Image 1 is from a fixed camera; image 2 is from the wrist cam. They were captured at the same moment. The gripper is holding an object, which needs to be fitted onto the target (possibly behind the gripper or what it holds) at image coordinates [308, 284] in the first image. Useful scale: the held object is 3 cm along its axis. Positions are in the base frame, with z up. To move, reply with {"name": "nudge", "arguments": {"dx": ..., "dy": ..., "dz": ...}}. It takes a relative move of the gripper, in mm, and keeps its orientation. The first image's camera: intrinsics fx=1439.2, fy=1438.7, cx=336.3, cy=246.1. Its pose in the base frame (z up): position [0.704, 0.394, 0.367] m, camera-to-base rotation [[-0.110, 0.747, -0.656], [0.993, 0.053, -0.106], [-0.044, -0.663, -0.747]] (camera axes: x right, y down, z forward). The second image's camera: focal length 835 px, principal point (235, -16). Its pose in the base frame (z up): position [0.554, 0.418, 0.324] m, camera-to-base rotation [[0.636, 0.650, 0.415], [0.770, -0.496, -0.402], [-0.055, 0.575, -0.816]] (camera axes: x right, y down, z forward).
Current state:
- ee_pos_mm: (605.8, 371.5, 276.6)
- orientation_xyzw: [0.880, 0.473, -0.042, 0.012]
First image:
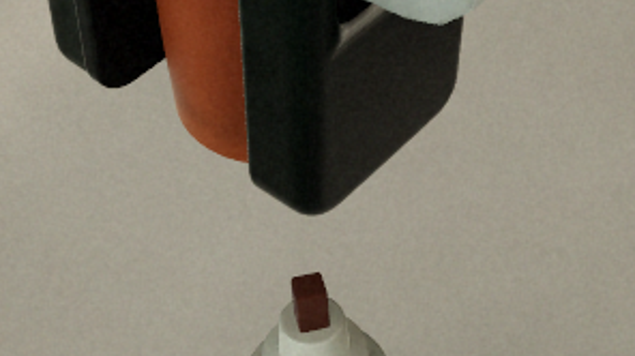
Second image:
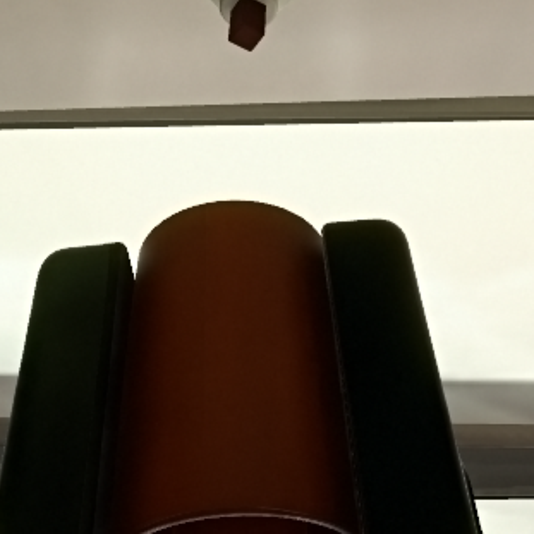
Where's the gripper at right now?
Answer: (605.8, 371.5, 276.6)

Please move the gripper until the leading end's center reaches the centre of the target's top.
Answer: {"name": "nudge", "arguments": {"dx": -2.1, "dy": 1.6, "dz": -30.5}}
